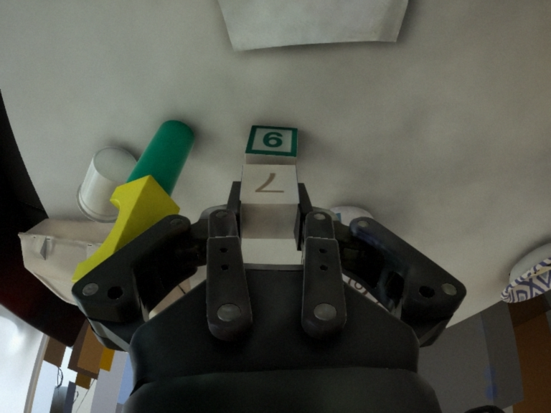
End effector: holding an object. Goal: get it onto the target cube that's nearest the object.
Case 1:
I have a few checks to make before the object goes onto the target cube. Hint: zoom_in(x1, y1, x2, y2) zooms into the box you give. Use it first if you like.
zoom_in(210, 130, 320, 240)
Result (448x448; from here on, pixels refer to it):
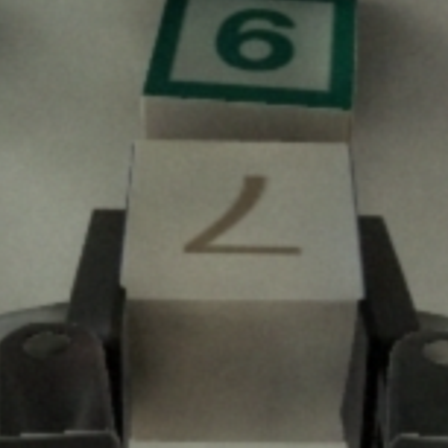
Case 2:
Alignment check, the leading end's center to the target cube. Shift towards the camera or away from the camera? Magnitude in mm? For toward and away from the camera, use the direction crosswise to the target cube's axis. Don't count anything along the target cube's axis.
towards, 2 mm
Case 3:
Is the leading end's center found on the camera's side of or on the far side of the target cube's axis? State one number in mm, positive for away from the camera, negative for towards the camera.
2
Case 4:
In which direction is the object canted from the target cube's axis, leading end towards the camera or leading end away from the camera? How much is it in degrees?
away, 2 degrees
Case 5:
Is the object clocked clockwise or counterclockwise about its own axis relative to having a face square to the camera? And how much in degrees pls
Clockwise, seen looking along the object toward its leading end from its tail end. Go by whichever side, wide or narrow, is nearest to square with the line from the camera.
clockwise, 1 degree
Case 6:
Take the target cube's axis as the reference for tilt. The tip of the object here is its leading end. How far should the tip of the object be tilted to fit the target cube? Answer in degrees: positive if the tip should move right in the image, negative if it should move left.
+5°
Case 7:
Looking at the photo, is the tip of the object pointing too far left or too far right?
It's pointing too far left.
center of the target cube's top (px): (244, 179)
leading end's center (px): (239, 217)
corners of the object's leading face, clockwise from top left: (132, 137), (351, 141), (334, 289), (141, 286)
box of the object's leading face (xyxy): [132, 137, 351, 289]
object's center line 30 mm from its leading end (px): (239, 377)
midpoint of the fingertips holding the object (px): (237, 272)
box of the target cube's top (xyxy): [138, 94, 355, 257]
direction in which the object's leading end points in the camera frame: [-0.02, -0.74, 0.67]
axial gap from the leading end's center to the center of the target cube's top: 6 mm
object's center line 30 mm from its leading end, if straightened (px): (218, 380)
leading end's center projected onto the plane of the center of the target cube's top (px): (243, 191)
